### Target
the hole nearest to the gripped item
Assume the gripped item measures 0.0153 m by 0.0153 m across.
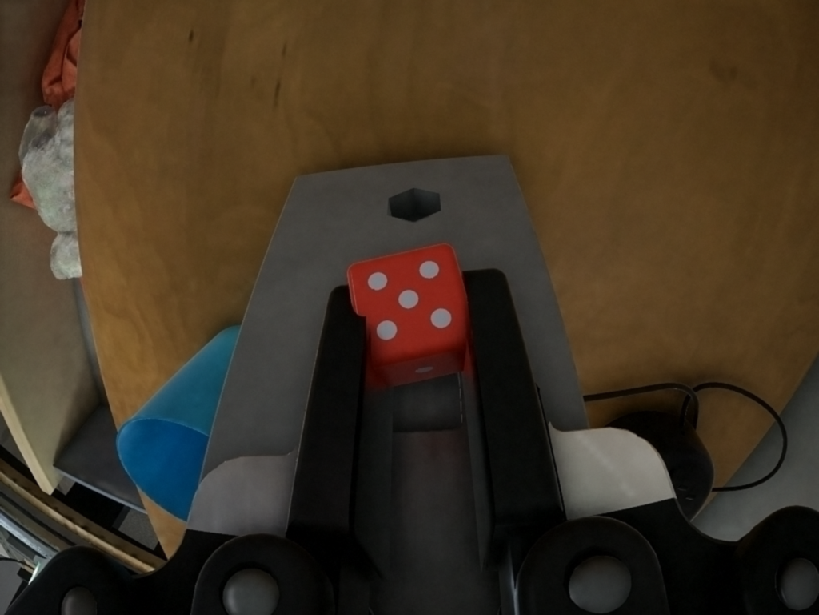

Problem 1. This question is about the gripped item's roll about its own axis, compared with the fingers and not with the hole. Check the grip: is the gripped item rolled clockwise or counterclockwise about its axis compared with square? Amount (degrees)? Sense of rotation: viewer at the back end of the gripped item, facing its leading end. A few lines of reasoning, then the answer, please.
Across its leading end, its midline runs from (371, 346) to (463, 325)
Square in the fingers, that would run from (371, 339) to (464, 332)
So it's rolled about 8° counterclockwise
So: 8° counterclockwise
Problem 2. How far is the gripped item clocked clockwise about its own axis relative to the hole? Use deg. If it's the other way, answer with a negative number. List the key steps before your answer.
Across its leading end, its midline runs from (371, 346) to (463, 325)
Matched to the hole, that would run from (371, 338) to (464, 333)
So it's rolled about 10° counterclockwise
So: -10
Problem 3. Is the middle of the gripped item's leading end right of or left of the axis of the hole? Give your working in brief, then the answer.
Leading end at (417, 336), hole at (413, 390)
Gap along the axis ≈ 16.5 mm
Pushed straight in, it lands at (426, 388)
Its miss has a component of 12.7 px right
Scale that way ≈ 5.19 px/mm
Offset = 12.7 / 5.19 = 2.4 mm
So: right
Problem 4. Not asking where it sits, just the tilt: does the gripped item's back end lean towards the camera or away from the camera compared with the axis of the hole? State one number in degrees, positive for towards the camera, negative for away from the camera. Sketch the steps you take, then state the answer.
If it were straight, the gripped item would be seen about 38° from end-on
It's seen about 19° from end-on
Its back end leans 38 - 19 = 19° towards the camera, so its leading end points away from the camera
So: 19
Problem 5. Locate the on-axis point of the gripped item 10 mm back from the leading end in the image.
(412, 313)
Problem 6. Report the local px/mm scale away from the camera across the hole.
4.4
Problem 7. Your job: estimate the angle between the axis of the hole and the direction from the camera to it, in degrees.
31
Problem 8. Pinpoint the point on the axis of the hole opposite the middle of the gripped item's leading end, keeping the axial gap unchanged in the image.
(402, 338)
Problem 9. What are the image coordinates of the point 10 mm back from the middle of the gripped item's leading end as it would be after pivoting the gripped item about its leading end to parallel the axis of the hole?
(410, 293)
